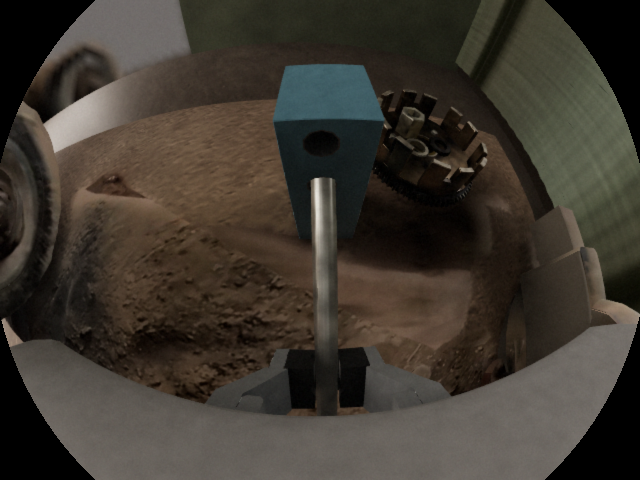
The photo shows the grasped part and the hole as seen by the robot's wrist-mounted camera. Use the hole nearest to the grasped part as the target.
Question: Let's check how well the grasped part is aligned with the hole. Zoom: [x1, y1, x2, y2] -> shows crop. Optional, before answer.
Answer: [190, 70, 360, 240]
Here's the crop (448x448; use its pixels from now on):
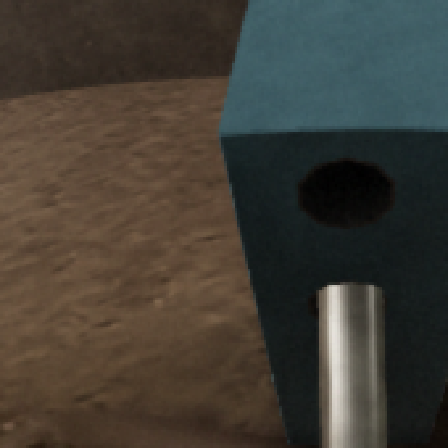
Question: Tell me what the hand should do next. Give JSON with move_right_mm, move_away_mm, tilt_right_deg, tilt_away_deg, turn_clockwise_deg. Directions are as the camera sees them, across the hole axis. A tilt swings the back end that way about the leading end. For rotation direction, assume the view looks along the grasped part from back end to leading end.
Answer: {"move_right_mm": -0.1, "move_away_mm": 0.3, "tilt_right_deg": 0, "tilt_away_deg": -22, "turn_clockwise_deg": 0}
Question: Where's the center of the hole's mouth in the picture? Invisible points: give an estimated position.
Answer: (346, 195)
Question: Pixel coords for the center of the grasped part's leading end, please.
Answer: (350, 292)
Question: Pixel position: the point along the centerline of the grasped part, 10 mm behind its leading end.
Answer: (352, 365)
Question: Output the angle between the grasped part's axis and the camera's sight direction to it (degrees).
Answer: 74
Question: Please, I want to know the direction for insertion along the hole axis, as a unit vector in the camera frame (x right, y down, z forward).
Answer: [-0.02, -0.92, 0.39]
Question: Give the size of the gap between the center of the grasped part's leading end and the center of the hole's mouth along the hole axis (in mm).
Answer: 19.8
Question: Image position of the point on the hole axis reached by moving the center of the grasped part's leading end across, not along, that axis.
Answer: (349, 293)
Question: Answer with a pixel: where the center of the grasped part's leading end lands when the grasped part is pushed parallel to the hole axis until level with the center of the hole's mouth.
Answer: (347, 193)
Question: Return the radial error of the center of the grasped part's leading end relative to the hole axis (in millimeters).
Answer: 0.4
